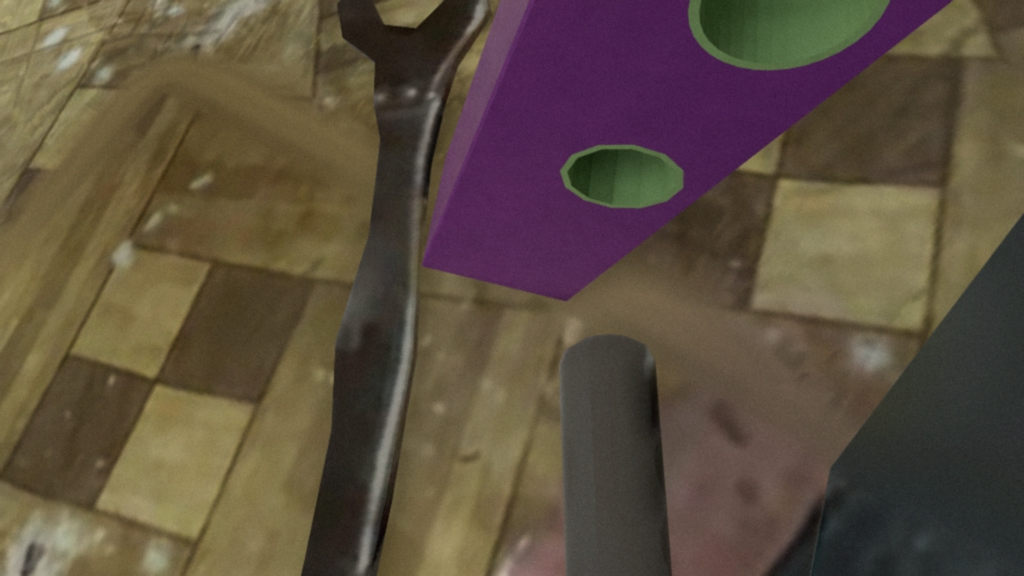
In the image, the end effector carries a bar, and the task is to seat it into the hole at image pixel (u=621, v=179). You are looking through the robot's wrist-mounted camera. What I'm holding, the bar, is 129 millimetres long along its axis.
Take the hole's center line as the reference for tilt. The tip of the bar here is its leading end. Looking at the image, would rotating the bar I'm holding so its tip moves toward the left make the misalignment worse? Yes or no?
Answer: Yes

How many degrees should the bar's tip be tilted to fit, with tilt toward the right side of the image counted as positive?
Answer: 8.8°

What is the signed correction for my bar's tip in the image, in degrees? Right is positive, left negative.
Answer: 8.8°

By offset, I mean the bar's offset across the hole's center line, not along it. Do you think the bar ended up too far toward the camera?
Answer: No

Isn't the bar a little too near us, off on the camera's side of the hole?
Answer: No

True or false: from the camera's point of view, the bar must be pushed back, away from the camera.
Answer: False

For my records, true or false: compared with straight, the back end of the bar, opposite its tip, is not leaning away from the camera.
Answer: False

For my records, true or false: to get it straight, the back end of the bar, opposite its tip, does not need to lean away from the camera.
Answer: True

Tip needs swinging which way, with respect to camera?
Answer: Away from the camera.
